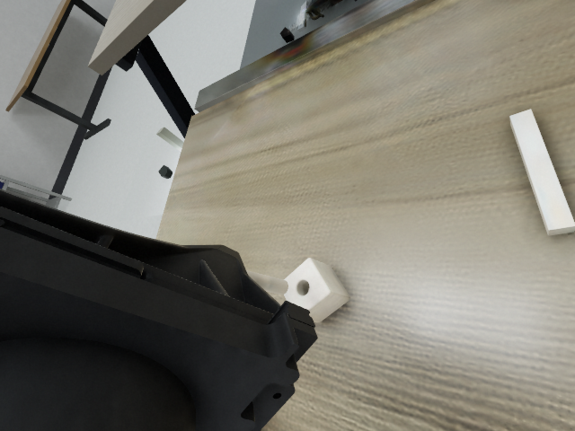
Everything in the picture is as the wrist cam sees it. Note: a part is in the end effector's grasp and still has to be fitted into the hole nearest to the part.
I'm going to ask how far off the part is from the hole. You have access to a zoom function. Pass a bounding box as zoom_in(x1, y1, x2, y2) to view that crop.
zoom_in(240, 250, 340, 350)
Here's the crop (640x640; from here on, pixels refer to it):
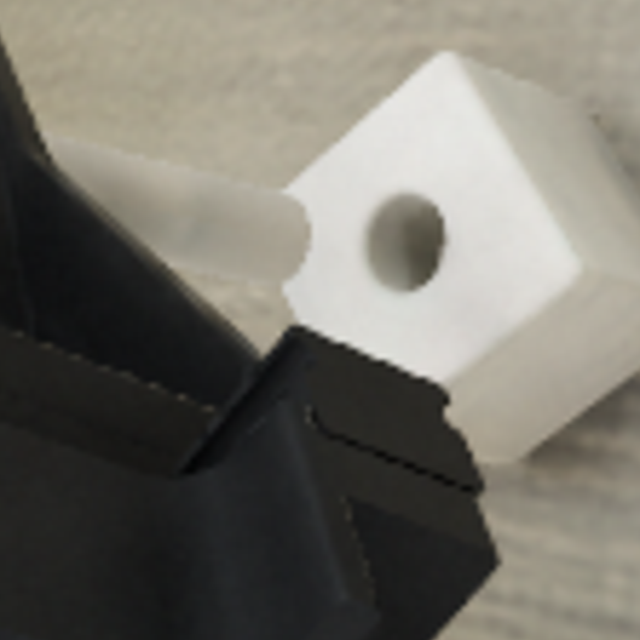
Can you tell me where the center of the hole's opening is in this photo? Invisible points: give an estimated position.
(401, 241)
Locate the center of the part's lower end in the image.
(280, 240)
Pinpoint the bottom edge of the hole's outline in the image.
(388, 292)
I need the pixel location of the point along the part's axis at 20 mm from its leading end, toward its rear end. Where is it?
(119, 203)
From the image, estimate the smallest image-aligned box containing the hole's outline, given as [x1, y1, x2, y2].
[359, 190, 443, 293]
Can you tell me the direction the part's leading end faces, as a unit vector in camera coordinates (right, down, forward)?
[0.70, 0.32, 0.64]
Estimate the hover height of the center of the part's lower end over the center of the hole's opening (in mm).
15.5 mm
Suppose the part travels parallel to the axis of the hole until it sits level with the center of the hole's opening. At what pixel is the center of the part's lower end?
(374, 264)
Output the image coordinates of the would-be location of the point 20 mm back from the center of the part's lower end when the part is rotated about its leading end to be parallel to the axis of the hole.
(140, 205)
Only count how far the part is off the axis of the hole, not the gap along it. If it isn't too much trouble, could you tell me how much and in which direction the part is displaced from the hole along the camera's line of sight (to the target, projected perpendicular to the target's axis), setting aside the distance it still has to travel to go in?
2.6 mm away from the camera
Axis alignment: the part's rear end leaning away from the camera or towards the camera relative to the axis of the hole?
away
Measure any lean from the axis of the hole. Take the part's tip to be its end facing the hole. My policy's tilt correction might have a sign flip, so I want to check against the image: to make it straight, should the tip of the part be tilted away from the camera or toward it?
The tip should be tilted away from the camera.
